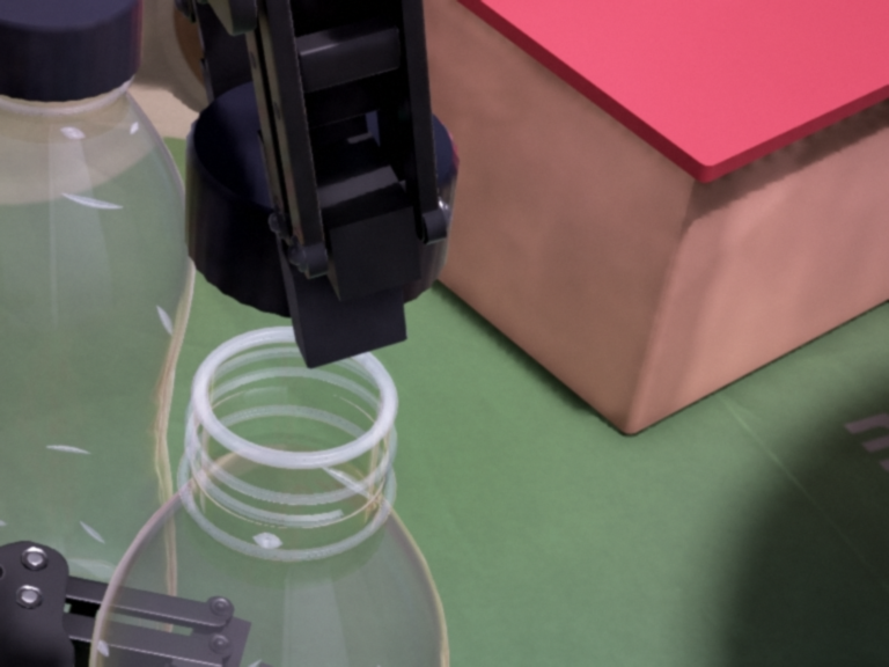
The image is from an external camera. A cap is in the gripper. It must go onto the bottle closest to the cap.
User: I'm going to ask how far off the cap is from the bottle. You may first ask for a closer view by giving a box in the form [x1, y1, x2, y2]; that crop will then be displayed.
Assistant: [90, 100, 570, 580]
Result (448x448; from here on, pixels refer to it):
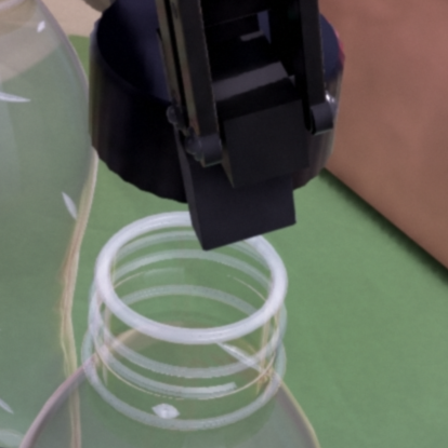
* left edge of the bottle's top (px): [94, 261]
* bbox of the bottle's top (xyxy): [95, 209, 288, 336]
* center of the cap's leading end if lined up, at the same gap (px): [203, 137]
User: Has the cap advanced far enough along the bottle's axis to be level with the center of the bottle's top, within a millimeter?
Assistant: no
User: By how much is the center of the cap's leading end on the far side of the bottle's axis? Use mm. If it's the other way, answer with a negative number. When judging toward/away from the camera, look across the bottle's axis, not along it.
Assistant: 2
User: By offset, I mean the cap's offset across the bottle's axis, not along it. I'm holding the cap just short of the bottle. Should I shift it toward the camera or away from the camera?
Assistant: I should shift it toward the camera.
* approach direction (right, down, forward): [-0.12, 0.77, 0.63]
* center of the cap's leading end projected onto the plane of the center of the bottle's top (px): [200, 262]
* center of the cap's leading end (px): [212, 129]
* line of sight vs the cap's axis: 54°
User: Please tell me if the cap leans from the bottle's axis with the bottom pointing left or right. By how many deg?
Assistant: right, 1°
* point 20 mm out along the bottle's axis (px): [200, 180]
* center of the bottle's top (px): [191, 270]
